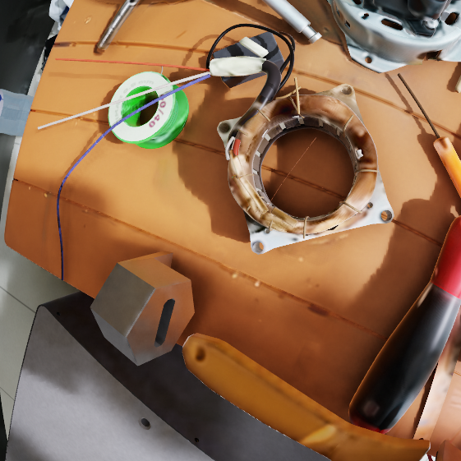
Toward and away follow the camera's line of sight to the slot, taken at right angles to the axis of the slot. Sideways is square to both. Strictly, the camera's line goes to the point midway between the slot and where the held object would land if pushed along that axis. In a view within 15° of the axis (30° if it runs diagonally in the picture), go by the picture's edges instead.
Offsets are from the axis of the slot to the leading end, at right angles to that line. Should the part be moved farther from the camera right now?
No
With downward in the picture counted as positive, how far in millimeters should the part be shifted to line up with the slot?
-2 mm
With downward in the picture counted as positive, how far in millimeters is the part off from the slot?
+2 mm
